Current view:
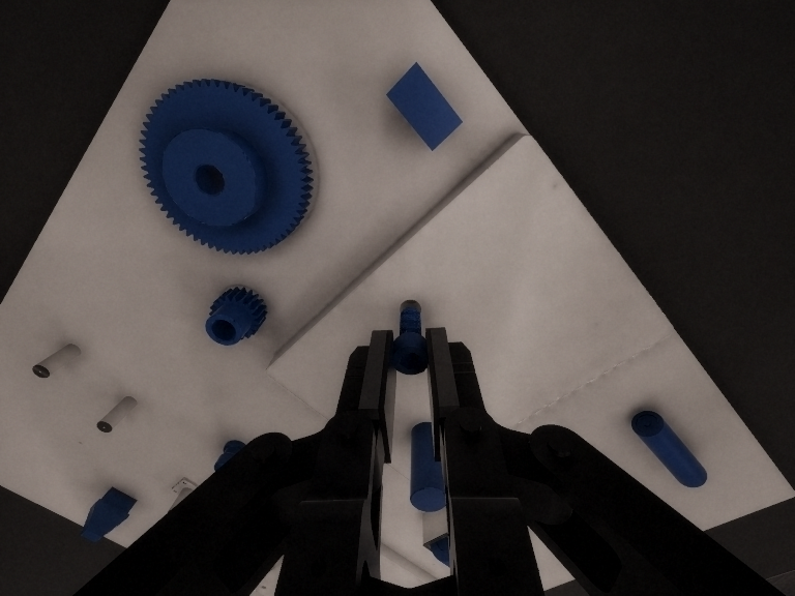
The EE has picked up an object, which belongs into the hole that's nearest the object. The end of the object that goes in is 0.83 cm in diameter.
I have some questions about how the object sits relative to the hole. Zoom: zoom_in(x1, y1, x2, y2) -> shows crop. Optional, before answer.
zoom_in(350, 260, 460, 370)
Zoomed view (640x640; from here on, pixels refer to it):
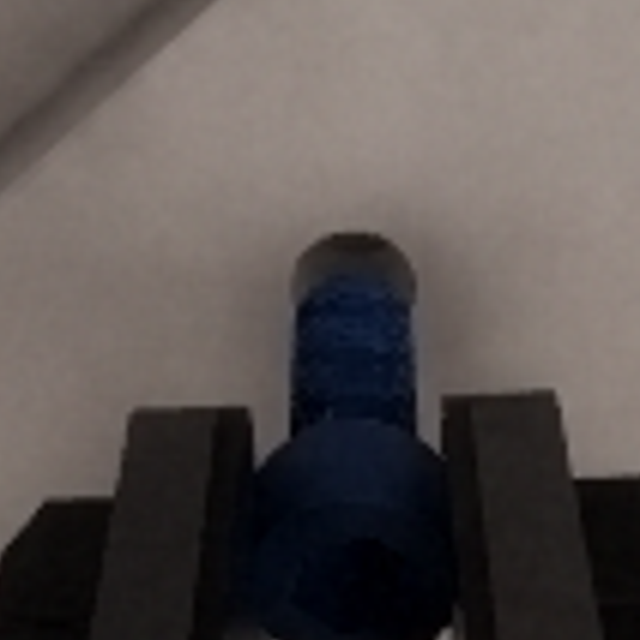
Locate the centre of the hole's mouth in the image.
(352, 288)
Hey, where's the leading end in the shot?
(352, 320)
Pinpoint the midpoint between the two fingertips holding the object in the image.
(354, 597)
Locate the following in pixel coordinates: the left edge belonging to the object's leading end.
(292, 318)
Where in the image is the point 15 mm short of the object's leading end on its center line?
(350, 449)
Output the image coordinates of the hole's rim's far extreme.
(350, 341)
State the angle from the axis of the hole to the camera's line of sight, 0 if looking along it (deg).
28.5
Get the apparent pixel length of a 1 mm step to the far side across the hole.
12.0
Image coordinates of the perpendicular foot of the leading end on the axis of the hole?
(351, 330)
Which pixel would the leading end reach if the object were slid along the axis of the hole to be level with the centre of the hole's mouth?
(354, 278)
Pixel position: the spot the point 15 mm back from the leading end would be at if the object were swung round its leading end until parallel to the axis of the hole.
(348, 435)
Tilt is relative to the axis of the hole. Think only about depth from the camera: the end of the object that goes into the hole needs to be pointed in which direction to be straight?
Away from the camera
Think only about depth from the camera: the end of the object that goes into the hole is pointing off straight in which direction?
Toward the camera
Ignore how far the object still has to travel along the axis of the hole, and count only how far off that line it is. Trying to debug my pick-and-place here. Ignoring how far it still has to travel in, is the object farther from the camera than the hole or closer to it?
Closer
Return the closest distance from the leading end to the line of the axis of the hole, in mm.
0.8
